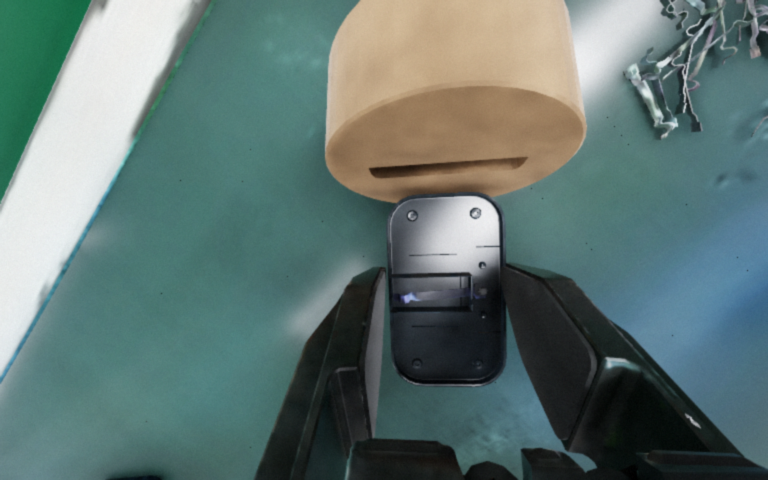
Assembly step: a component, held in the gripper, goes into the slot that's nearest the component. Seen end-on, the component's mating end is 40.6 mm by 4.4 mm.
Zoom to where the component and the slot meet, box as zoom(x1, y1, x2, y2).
zoom(240, 10, 710, 480)
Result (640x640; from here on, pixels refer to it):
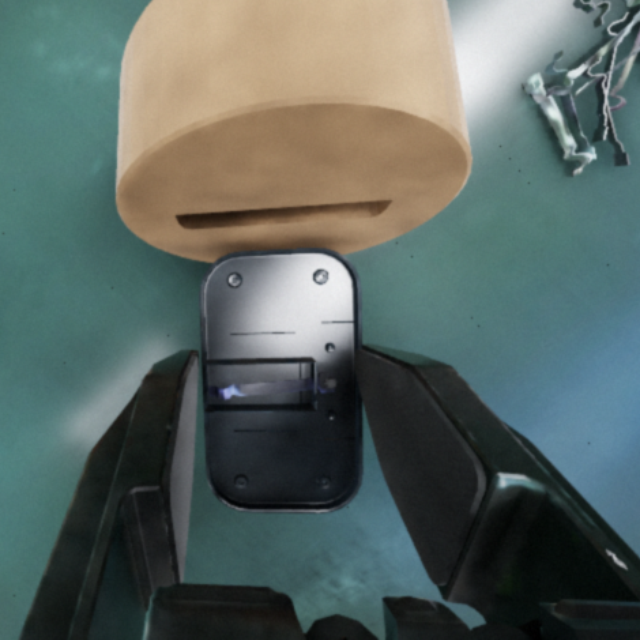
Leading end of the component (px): [276, 249]
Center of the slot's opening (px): [278, 216]
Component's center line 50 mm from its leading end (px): [281, 439]
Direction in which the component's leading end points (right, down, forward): [-0.04, -1.00, -0.08]
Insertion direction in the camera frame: [0.00, -0.98, 0.20]
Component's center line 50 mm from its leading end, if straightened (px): [286, 455]
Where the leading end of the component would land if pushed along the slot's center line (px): [276, 243]
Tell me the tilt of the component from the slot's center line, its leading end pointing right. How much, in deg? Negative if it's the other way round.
1
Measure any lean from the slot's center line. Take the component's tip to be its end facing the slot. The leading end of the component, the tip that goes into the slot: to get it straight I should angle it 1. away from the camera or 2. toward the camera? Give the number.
1
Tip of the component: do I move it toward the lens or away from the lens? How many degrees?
Away from the lens, 16°
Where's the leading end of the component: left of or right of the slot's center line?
Left
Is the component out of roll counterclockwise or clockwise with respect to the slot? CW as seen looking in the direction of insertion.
Clockwise
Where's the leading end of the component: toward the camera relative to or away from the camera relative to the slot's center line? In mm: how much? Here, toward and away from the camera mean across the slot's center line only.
Away, 16.1 mm
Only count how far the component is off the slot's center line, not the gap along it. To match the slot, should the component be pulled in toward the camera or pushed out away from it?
Pulled in
